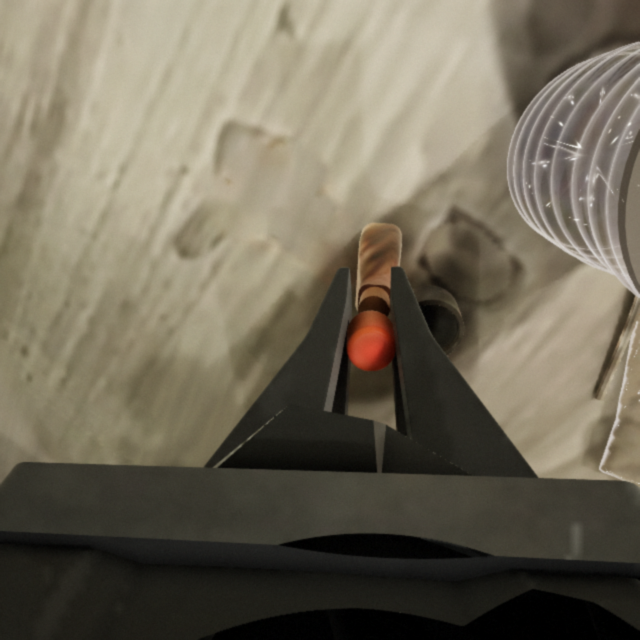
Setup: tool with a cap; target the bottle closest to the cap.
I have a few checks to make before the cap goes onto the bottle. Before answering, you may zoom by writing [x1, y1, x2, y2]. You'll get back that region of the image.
[330, 270, 430, 370]
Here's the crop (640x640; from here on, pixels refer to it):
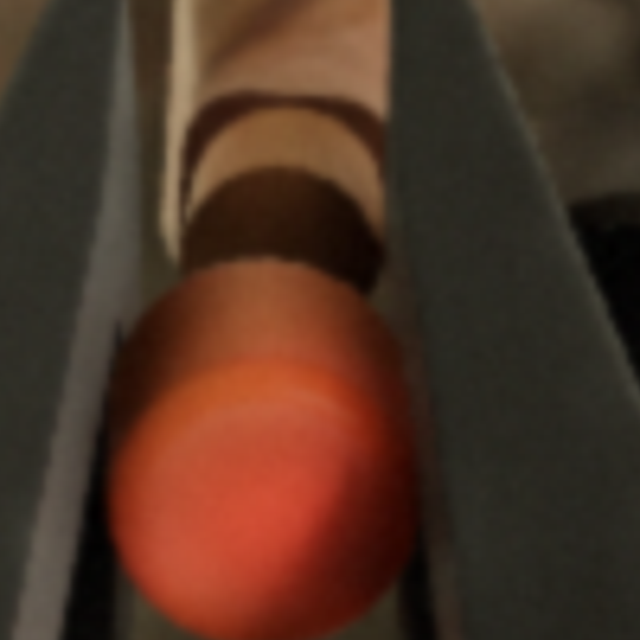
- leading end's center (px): (260, 394)
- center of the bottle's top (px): (278, 260)
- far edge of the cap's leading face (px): (243, 532)
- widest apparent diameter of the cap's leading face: 304 px
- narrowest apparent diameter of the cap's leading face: 281 px
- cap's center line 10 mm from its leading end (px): (262, 483)
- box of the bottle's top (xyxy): [178, 165, 378, 352]
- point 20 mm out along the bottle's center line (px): (258, 423)
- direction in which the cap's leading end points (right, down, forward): [0.09, -0.32, 0.94]
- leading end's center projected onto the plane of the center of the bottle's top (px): (277, 260)
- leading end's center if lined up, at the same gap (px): (261, 394)
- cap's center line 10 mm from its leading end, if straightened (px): (248, 490)
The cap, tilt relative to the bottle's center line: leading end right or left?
left
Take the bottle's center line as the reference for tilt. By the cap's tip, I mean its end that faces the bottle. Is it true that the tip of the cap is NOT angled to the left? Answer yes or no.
no
